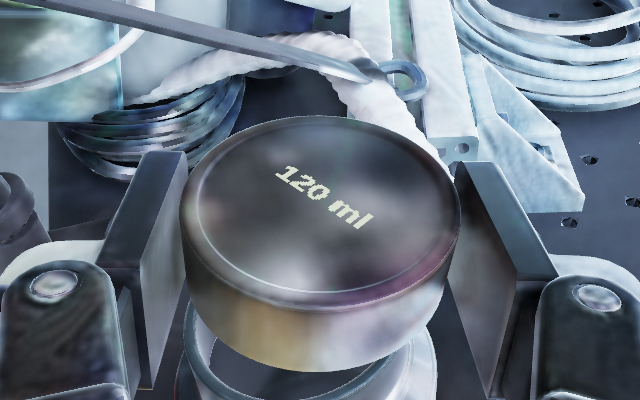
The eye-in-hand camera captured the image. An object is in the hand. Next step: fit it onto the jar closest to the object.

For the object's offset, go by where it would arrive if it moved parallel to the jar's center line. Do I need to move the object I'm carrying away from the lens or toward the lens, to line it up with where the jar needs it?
I need to move it away from the lens.

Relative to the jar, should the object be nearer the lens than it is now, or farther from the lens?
Farther

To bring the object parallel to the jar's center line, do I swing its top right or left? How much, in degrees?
8.2 degrees left

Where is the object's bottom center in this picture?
(317, 261)

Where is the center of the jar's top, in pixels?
(295, 305)

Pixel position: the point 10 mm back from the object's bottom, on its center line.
(320, 222)

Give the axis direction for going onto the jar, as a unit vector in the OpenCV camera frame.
[0.08, 0.74, 0.67]

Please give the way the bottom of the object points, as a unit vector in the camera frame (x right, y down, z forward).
[-0.06, 0.75, 0.66]

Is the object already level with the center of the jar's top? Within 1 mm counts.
No

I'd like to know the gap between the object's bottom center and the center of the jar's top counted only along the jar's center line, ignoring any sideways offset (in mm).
13.3

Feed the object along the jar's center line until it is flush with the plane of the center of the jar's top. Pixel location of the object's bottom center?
(322, 305)
